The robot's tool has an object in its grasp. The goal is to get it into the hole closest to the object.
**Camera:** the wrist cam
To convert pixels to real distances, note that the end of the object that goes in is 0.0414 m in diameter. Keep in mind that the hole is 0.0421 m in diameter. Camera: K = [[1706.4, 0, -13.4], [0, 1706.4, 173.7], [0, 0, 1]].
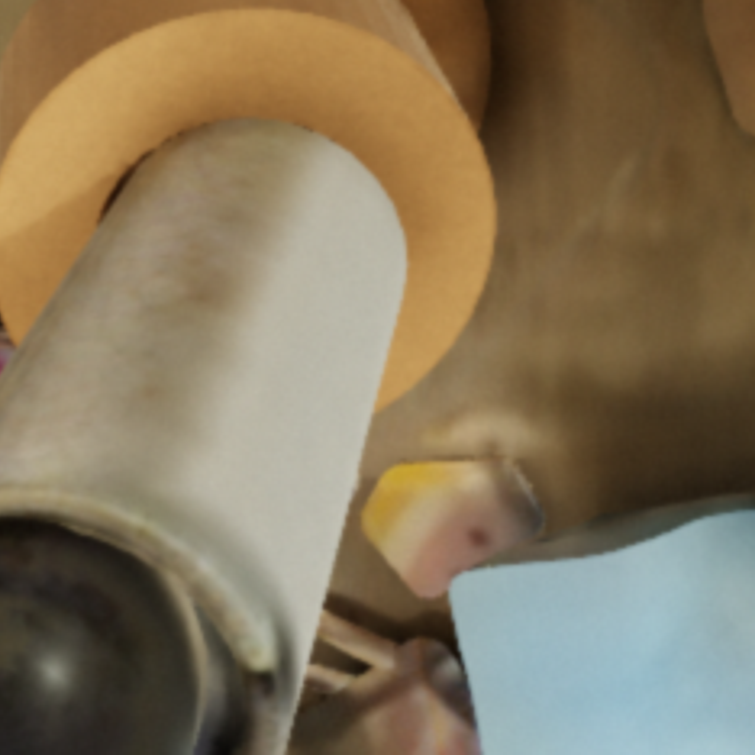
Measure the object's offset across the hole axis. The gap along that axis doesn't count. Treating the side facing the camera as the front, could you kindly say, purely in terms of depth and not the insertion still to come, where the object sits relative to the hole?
In front of it
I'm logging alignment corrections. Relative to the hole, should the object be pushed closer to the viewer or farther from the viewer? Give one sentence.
It should be pushed farther from the viewer.
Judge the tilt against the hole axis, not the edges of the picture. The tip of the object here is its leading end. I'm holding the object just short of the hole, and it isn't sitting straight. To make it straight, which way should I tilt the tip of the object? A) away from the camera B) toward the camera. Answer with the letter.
B
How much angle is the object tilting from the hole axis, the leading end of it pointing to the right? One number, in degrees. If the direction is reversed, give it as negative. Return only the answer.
15
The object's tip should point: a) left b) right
a
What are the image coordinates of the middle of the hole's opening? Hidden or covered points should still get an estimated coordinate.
[239, 248]
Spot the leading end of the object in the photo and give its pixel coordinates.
[257, 252]
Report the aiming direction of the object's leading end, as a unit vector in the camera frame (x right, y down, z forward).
[0.30, -0.36, 0.88]
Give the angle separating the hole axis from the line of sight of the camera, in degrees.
30°
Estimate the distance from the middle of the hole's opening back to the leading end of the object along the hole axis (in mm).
7.9 mm
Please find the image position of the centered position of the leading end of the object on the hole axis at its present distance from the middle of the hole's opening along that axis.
[245, 275]
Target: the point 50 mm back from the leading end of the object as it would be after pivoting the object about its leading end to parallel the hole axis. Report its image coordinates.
[311, 467]
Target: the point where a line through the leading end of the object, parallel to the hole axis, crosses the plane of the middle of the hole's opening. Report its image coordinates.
[250, 226]
